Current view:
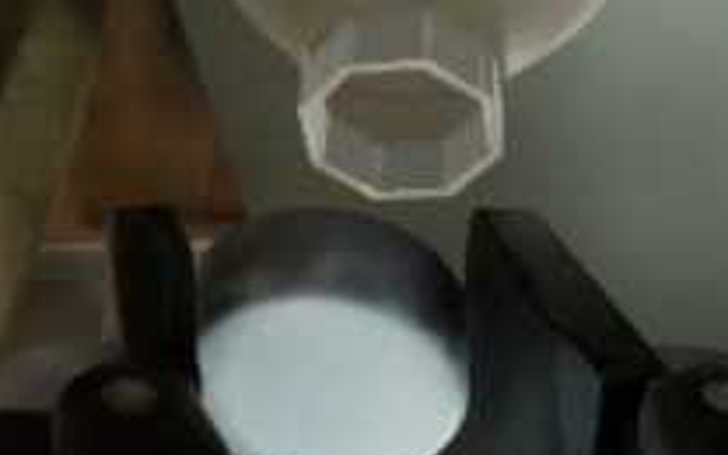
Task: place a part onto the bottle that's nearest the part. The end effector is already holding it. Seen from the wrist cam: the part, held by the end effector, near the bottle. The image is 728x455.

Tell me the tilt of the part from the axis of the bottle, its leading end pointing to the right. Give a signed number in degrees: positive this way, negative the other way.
-1

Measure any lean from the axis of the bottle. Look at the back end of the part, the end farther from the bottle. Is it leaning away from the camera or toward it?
Toward it

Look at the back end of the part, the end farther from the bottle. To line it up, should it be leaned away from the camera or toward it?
Away

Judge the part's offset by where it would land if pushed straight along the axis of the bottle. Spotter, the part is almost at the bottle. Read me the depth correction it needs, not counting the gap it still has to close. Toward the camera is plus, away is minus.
+2.0 mm

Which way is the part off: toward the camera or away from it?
Away from the camera, 2.0 mm.

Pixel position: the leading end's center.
(324, 308)

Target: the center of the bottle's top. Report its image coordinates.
(399, 132)

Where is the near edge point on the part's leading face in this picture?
(330, 204)

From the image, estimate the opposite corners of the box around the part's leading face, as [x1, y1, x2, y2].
[190, 203, 466, 403]

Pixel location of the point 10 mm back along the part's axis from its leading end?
(319, 374)

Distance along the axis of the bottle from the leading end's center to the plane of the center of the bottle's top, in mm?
26.7 mm

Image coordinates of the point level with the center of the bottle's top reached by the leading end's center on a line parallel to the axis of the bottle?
(339, 139)

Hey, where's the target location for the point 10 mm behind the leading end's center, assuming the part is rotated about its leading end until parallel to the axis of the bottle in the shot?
(318, 381)

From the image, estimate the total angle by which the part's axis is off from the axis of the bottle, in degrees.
7
